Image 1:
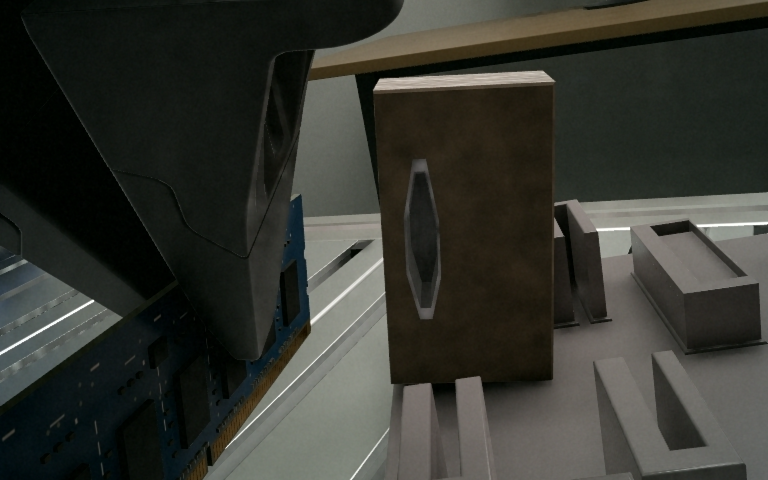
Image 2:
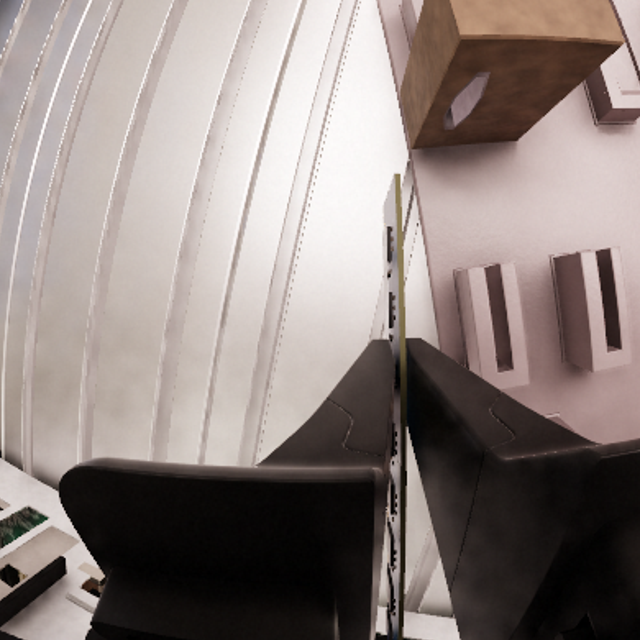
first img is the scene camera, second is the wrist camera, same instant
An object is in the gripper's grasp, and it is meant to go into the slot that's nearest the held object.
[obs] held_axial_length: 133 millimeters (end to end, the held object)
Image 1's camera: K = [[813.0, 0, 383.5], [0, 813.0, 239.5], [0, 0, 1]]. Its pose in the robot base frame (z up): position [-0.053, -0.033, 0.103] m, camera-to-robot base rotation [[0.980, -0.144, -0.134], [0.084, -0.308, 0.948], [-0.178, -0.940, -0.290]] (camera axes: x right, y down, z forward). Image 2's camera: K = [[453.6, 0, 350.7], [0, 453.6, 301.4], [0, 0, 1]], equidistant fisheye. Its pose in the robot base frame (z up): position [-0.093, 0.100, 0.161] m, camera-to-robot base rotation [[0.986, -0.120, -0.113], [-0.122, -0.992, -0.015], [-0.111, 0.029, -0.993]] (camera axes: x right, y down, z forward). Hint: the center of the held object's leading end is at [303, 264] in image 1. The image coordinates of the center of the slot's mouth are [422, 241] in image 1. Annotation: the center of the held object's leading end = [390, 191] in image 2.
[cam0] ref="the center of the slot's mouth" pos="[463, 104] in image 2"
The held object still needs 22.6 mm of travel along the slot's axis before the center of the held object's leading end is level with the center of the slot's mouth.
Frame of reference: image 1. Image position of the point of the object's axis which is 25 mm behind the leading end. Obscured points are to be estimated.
[264, 305]
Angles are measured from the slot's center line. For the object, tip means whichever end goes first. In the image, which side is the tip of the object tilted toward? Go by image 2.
Right
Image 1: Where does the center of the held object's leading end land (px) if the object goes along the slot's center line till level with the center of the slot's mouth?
[318, 231]
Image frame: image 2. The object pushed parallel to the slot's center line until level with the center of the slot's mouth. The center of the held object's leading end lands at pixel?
[375, 107]
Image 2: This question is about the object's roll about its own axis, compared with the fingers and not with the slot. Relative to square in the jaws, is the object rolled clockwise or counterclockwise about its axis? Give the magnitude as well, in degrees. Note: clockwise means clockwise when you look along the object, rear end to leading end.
1 degree clockwise
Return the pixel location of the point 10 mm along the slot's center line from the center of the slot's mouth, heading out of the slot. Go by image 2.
[471, 138]
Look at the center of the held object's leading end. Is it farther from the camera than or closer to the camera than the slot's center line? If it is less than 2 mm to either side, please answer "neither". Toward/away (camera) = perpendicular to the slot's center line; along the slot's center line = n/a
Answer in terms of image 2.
Closer
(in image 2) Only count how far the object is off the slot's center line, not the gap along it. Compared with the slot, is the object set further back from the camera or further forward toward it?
Further forward
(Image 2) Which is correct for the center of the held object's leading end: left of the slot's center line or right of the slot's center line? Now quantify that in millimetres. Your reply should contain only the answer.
23 mm left
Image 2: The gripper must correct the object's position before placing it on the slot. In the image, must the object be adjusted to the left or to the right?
To the right
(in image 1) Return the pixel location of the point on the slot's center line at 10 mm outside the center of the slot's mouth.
[421, 255]
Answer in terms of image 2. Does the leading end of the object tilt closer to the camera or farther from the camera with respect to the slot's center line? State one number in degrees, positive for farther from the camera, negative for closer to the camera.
+4
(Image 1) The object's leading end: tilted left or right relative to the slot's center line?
Right
